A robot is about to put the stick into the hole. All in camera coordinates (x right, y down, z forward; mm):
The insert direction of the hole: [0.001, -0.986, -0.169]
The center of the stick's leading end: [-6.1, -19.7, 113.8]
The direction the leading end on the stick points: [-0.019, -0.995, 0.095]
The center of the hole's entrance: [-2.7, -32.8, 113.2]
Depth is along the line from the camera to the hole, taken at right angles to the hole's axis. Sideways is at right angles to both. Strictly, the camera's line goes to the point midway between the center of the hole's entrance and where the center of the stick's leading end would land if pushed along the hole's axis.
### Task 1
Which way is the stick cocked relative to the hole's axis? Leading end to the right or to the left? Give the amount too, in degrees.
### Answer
Left, 0.6 degrees
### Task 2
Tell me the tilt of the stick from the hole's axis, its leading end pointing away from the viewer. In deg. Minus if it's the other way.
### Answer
15.2
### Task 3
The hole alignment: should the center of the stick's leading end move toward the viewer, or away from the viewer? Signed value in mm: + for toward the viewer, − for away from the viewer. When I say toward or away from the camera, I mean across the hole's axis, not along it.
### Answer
-1.4
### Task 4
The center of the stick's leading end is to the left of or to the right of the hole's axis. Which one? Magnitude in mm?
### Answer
Left, 3.5 mm
